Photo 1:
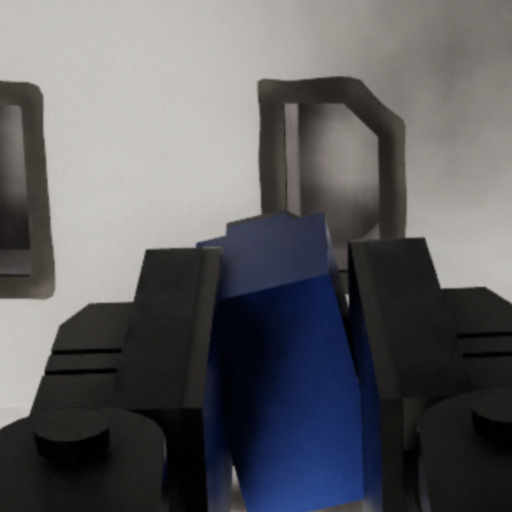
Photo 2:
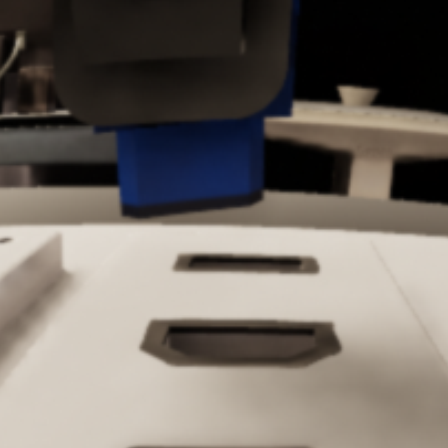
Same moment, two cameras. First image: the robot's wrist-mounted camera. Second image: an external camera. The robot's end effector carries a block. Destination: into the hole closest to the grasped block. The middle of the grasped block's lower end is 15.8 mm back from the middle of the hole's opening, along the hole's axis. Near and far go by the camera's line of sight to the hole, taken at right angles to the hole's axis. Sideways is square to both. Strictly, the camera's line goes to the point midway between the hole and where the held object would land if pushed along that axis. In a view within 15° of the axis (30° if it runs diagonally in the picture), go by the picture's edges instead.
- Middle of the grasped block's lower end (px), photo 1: (286, 289)
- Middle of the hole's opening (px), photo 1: (331, 190)
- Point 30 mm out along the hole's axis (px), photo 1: (294, 271)
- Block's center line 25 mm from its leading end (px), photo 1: (289, 396)
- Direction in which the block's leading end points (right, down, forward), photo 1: [0.00, -0.30, 0.95]
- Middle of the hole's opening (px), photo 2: (238, 340)
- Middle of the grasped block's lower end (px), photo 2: (191, 202)
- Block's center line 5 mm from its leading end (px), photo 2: (190, 159)
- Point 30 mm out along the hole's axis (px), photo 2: (254, 79)
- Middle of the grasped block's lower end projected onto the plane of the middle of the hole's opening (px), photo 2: (189, 331)
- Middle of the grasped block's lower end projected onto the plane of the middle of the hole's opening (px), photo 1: (306, 246)
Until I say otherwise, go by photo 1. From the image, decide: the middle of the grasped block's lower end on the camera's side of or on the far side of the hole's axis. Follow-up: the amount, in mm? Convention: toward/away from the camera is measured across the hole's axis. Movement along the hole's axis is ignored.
Far side, 6.8 mm
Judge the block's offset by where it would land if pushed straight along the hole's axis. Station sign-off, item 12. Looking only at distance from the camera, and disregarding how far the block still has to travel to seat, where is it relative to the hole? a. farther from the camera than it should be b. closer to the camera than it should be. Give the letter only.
a
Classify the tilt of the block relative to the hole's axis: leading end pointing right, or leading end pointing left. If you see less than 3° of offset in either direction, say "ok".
Left
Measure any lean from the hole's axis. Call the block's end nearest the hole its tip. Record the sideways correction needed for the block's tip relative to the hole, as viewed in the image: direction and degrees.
Right, 9.2°
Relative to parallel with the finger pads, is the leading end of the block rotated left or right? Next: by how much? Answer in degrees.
Right, 0.2°
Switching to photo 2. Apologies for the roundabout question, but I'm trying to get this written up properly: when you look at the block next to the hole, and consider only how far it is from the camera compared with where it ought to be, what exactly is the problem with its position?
It's too far from the camera
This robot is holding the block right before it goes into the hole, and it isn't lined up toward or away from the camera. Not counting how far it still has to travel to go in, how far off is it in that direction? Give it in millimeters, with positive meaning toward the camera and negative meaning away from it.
-3.3 mm
